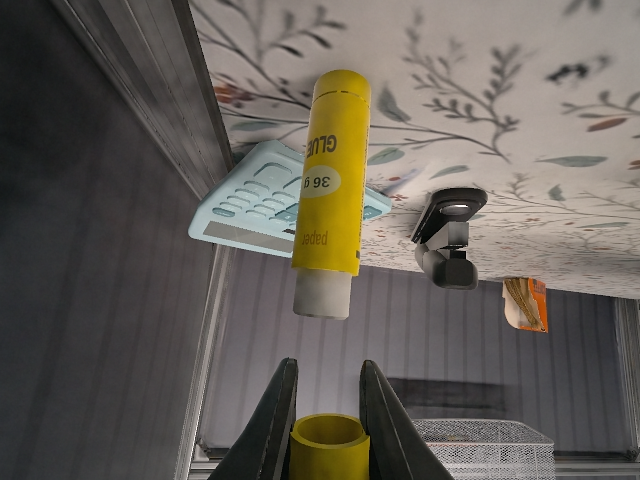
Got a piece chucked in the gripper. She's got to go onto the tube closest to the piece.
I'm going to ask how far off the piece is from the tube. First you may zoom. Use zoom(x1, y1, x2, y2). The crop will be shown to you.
zoom(230, 200, 510, 480)
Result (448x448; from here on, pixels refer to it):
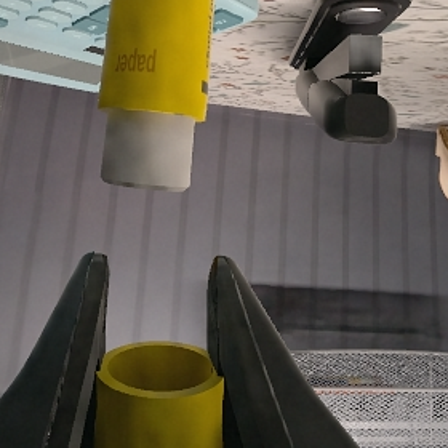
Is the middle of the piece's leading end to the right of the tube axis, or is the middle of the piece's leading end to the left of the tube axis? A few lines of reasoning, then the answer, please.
Leading end at [160, 365], tube at [144, 185]
Gap along the axis ≈ 34.2 mm
Pushed straight on, it lands at [175, 189]
Its miss has a component of 31.1 px to the right
Scale that way ≈ 4.6 px/mm
Offset = 31.1 / 4.6 = 6.8 mm
Answer: Right
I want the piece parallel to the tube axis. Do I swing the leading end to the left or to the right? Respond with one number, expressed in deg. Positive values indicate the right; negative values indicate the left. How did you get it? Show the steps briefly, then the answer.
Leading end at [160, 365]
10 mm back along its center line: [160, 424]
If it were straight, that would be at [155, 422]
The difference has a component of 5.2 px to the right
At about 5.16 px/mm, that's 5.2 / 5.16 = 1.0 mm
Its back end leans asin(1.0 / 10) = 6° that way, so its leading end points to the left
Answer: 6
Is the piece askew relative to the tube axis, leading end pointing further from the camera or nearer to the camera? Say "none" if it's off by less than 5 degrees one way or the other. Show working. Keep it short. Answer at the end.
Leading end at [160, 365]
10 mm back along its center line: [160, 424]
If it were straight, that would be at [155, 422]
The difference has a component of 1.3 px nearer to the camera
At about 3.17 px/mm, that's 1.3 / 3.17 = 0.4 mm
Its back end leans asin(0.4 / 10) = 2° that way, so its leading end points further from the camera
Answer: none
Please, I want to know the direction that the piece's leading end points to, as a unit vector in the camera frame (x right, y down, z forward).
[0.00, -0.97, 0.25]
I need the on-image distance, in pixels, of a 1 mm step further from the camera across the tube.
0.4
